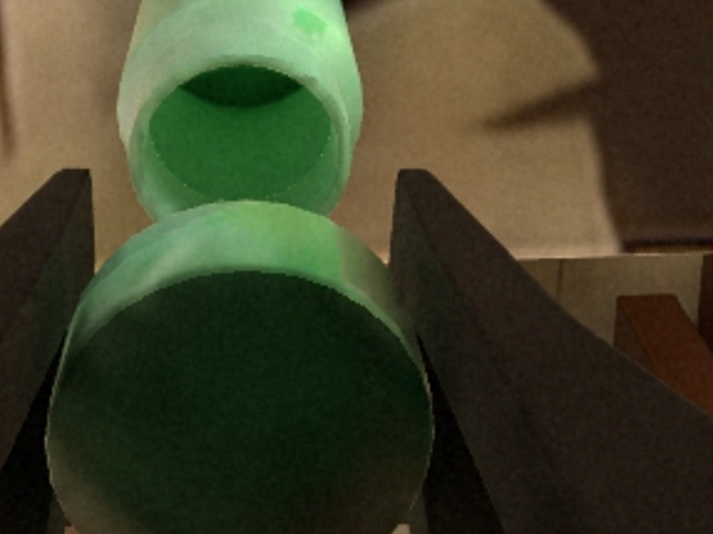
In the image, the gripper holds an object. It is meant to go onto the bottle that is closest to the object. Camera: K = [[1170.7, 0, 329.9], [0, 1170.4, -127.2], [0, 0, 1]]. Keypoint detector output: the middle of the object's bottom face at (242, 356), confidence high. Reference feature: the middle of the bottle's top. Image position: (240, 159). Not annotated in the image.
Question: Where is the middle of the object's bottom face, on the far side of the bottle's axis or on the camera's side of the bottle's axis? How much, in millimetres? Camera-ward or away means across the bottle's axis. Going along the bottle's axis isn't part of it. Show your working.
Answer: Leading end at (242, 356), bottle at (240, 159)
Gap along the axis ≈ 32.0 mm
Pushed straight on, it lands at (242, 177)
Its miss has a component of 17.4 px away from the camera
Scale that way ≈ 8.28 px/mm
Offset = 17.4 / 8.28 = 2.1 mm
=> Far side, 2.1 mm
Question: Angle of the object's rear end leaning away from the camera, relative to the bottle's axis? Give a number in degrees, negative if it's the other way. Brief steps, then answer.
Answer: Leading end at (242, 356)
10 mm back along its center line: (242, 437)
If it were straight, that would be at (242, 437)
The difference has a component of 0.7 px towards the camera
At about 11.36 px/mm, that's 0.7 / 11.36 = 0.1 mm
Its rear end leans asin(0.1 / 10) = 1° that way, so its leading end points away from the camera
=> -1
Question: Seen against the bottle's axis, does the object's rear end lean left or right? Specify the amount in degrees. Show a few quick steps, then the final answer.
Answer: Leading end at (242, 356)
10 mm back along its center line: (242, 437)
If it were straight, that would be at (242, 437)
The difference has a component of 0.3 px left
At about 13.14 px/mm, that's 0.3 / 13.14 = 0.0 mm
Its rear end leans asin(0.0 / 10) = 0° that way
=> 0°
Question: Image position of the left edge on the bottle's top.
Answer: (126, 161)
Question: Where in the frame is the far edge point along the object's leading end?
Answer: (242, 506)
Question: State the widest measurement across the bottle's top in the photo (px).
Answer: 225 px
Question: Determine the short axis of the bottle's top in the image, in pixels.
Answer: 203 px
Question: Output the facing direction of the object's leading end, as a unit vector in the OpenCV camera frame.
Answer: [-0.07, -0.22, 0.97]
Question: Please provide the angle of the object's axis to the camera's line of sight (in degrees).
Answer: 35°
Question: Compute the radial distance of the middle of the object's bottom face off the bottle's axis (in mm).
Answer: 2.1 mm
